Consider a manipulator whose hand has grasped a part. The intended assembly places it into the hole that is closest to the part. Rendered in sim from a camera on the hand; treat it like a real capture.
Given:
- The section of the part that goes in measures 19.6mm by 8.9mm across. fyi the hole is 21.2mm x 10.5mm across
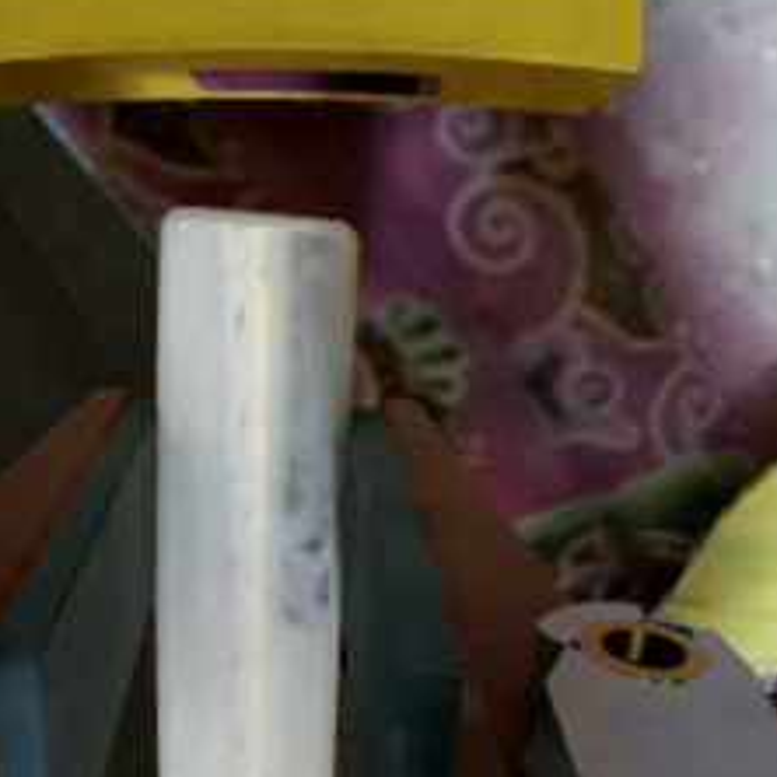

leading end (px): (258, 210)
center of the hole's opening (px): (317, 82)
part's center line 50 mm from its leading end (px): (242, 677)
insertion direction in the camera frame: [0.03, -0.95, -0.31]
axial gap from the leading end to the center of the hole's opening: 14.7 mm
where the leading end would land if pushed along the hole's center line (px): (262, 71)
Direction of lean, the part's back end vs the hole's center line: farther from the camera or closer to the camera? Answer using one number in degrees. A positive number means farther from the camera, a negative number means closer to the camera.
-0.3
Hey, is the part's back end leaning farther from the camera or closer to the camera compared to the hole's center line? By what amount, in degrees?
closer, 0.3 degrees
